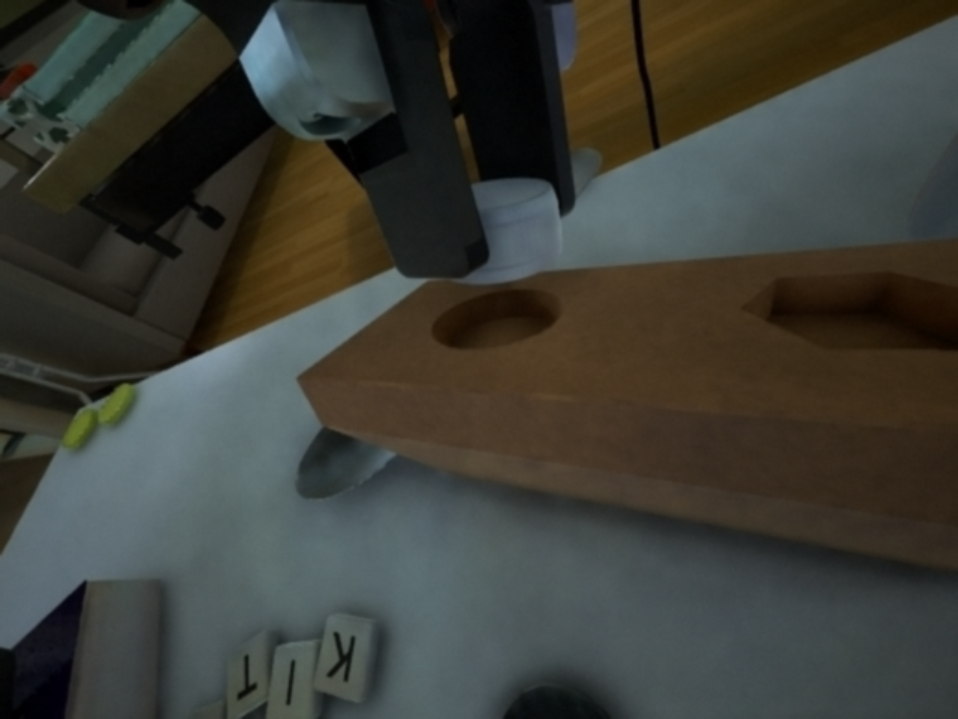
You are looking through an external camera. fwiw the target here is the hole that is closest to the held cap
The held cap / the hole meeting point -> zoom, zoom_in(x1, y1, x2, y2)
zoom_in(340, 160, 650, 470)
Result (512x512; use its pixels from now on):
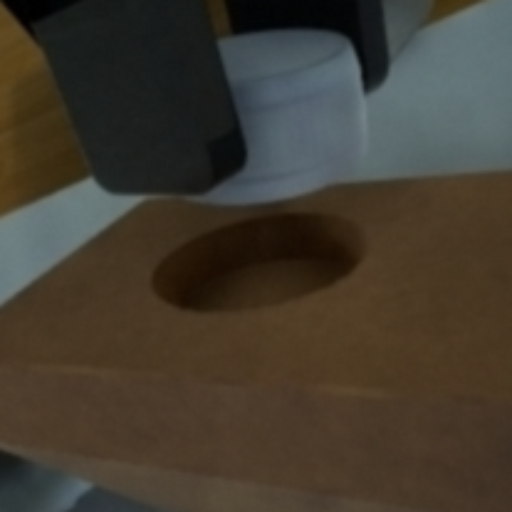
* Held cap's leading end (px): [260, 157]
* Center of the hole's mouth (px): [257, 255]
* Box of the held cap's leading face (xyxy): [158, 120, 366, 205]
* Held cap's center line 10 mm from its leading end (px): [251, 80]
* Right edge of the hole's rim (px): [367, 232]
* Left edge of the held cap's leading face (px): [158, 173]
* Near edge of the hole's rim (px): [265, 306]
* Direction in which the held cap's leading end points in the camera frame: [0.15, 0.79, 0.60]
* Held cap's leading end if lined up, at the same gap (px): [240, 173]
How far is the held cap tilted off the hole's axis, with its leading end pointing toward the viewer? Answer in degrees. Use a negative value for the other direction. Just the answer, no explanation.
-7
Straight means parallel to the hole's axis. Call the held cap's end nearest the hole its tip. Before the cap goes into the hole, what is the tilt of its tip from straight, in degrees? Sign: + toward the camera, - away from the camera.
-7°
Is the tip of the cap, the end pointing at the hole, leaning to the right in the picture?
No
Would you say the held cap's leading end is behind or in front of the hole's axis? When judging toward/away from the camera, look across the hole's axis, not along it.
Behind
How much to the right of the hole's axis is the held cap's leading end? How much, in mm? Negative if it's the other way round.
3.0
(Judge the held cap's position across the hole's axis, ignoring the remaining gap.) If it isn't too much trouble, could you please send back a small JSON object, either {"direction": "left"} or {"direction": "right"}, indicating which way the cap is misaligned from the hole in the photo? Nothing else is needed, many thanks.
{"direction": "right"}
